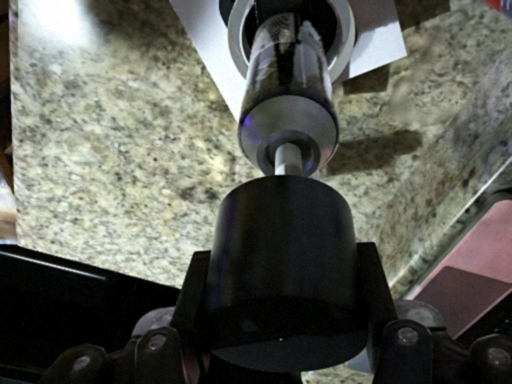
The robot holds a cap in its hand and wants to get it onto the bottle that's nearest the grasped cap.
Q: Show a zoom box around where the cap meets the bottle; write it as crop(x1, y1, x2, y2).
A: crop(180, 110, 400, 330)
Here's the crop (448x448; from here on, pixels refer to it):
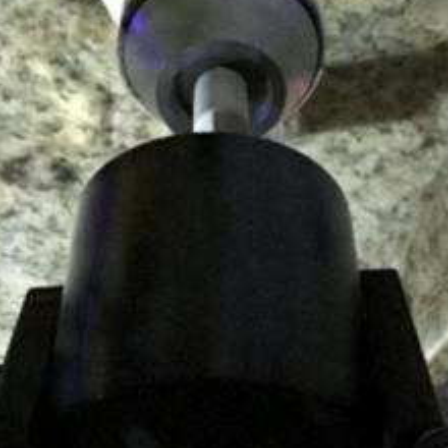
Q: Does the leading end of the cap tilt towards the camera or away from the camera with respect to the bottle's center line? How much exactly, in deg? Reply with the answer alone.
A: Towards, 7°
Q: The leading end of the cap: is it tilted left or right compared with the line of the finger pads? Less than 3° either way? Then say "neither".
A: neither
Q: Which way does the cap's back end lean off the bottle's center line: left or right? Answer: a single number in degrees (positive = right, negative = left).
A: 0
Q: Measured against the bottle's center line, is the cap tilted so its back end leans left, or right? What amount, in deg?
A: 0°
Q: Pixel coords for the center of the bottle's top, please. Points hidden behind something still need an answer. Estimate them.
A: (220, 133)
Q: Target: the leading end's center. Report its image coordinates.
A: (211, 231)
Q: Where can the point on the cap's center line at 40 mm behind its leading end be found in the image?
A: (211, 429)
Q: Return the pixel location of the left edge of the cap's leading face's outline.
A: (75, 230)
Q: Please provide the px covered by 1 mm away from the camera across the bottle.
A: 3.7
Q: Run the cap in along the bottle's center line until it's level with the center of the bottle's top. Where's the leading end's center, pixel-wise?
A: (211, 132)
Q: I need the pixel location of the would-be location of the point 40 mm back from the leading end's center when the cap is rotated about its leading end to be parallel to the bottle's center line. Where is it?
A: (209, 413)
